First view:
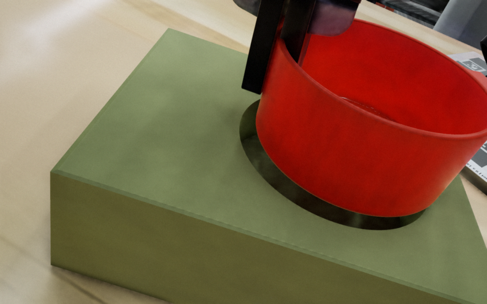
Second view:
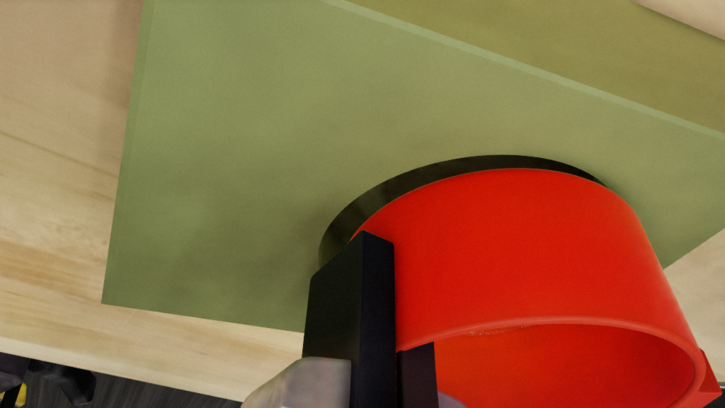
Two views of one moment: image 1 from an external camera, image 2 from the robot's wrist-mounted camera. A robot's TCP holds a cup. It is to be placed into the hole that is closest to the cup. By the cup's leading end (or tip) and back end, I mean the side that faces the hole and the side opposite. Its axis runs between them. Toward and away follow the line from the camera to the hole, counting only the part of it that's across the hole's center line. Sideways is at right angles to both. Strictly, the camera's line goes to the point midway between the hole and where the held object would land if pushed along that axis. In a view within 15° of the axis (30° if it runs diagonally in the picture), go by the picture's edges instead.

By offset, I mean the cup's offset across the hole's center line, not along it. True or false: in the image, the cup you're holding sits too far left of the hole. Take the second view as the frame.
False
